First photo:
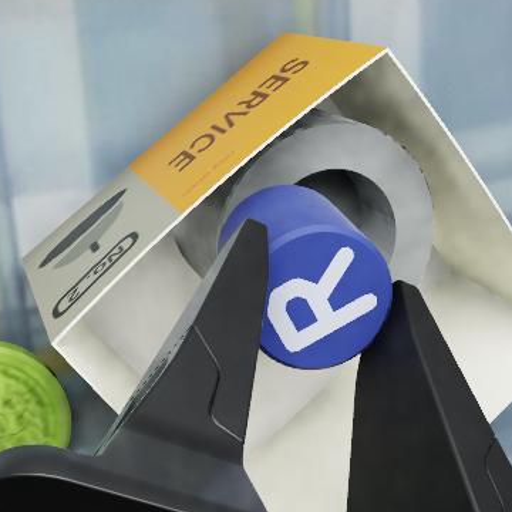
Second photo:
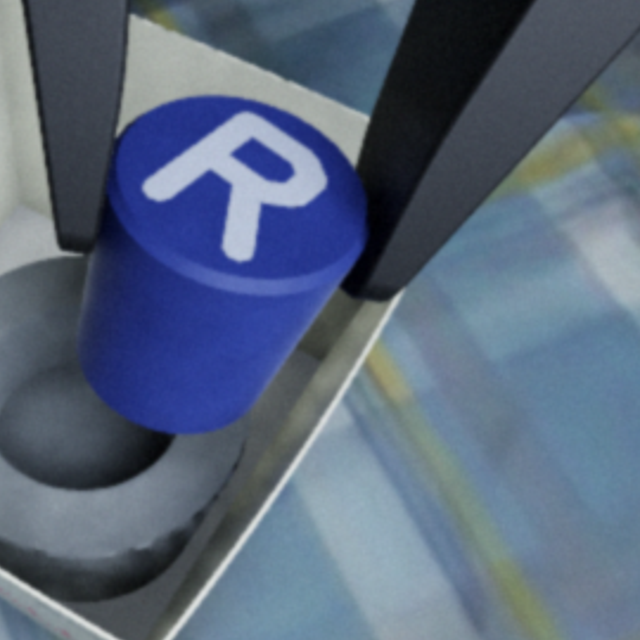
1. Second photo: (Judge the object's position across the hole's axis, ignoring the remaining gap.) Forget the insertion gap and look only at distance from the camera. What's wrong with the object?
Too far from the camera.
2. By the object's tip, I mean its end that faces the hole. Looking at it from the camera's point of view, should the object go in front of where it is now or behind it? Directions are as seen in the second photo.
front
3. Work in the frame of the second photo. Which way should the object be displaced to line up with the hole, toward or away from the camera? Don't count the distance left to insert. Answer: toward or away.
toward
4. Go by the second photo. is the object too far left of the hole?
no
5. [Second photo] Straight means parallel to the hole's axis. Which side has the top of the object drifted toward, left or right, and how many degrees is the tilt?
Right, 6.6°
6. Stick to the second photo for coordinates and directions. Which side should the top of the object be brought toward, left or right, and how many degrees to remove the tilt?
Left, 6.6°
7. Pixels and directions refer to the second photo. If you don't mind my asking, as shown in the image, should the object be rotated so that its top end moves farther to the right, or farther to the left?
Its top end should move 6.6° farther to the left.
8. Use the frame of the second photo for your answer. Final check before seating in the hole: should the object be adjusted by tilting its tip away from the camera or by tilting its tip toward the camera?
It should be adjusted by tilting its tip 6.4° away from the camera.
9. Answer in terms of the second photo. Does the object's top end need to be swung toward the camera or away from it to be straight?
The top end needs to be swung toward the camera.
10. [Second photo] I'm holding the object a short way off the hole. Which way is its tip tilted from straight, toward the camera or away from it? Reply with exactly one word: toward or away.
toward
